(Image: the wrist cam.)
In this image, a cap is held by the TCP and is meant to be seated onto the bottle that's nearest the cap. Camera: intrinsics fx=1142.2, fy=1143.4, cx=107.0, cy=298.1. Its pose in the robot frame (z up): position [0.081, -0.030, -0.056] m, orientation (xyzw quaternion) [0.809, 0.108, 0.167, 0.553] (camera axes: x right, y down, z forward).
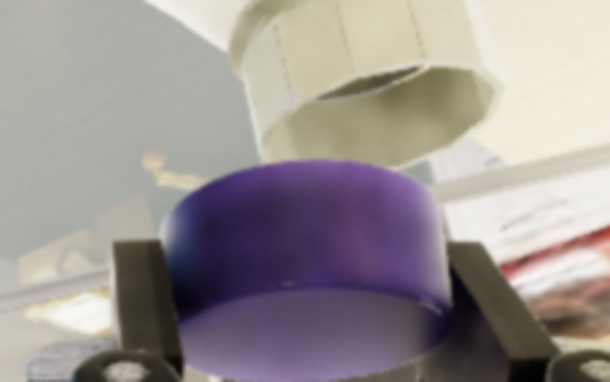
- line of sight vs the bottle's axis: 65°
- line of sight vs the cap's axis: 65°
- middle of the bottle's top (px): (380, 127)
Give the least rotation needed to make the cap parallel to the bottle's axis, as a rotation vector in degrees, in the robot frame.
[-1, 8, 0]
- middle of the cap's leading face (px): (295, 226)
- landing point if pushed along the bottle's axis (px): (277, 147)
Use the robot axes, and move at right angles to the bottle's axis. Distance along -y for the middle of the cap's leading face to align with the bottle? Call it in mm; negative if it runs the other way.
-8
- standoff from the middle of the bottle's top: 13 mm
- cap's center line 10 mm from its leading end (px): (300, 290)
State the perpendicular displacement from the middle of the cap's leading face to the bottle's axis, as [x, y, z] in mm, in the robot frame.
[13.3, 7.5, 0.0]
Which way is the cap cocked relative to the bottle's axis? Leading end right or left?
right
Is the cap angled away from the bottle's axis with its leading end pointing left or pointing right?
right
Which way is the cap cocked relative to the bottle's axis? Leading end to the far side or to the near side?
far side
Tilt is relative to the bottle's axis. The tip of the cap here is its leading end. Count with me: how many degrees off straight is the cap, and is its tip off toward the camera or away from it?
4 degrees, away from the camera.
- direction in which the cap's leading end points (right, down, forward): [-0.01, -0.93, 0.37]
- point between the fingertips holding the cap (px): (289, 296)
